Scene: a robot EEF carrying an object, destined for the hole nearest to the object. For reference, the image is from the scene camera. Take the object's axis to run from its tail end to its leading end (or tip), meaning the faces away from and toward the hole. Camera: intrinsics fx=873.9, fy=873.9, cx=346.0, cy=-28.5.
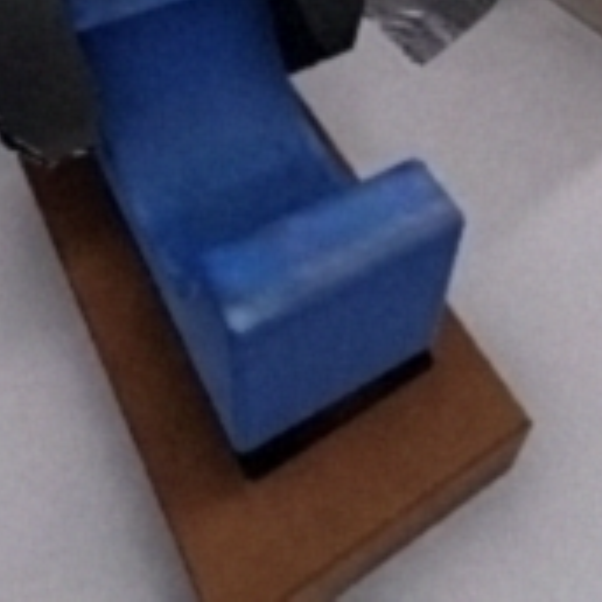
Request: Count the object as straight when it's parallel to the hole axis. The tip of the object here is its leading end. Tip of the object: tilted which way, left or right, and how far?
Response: 3° to the left
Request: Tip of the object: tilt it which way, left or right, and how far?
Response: 3° to the right
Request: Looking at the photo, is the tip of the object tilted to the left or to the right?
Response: To the left.
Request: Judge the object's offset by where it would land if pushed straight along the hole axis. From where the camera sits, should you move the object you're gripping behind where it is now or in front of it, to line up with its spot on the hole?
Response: Behind
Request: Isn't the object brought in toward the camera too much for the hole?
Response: Yes
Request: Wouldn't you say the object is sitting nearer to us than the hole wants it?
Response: Yes
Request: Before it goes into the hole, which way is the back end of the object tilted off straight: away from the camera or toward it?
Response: The back end is tilted 5° away from the camera.
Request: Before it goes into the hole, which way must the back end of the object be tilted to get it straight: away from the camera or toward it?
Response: The back end must be tilted 5° toward the camera.
